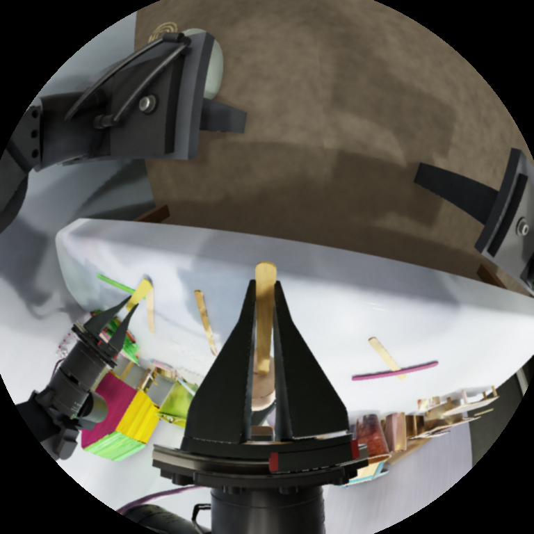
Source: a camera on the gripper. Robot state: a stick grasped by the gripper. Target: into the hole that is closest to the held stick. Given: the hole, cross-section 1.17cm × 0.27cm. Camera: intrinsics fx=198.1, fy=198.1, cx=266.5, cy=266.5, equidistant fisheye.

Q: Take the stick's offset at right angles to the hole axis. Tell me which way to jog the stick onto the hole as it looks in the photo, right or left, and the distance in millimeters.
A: Left, 8.6 millimeters
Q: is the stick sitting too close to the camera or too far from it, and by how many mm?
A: too close to the camera, 2.4 mm
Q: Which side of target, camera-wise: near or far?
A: Near.
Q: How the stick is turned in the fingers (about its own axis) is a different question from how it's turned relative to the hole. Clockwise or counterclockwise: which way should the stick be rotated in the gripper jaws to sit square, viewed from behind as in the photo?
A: Counterclockwise
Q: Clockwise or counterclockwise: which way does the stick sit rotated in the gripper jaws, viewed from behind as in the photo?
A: Clockwise
